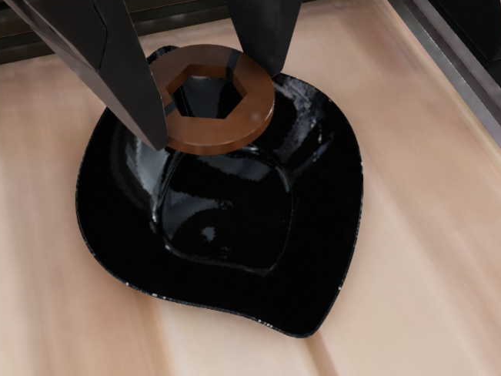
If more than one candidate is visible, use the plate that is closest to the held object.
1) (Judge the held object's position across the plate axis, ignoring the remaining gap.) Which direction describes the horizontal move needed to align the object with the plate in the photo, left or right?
Right

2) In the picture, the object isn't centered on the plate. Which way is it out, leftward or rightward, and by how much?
Leftward, 4.4 mm

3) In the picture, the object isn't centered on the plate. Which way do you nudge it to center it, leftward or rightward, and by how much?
Rightward, 4.4 mm

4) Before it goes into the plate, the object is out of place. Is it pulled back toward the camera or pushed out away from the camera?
Pushed out

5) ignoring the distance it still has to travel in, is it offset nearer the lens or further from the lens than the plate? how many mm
further from the lens, 6.5 mm

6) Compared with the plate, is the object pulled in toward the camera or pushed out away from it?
Pushed out
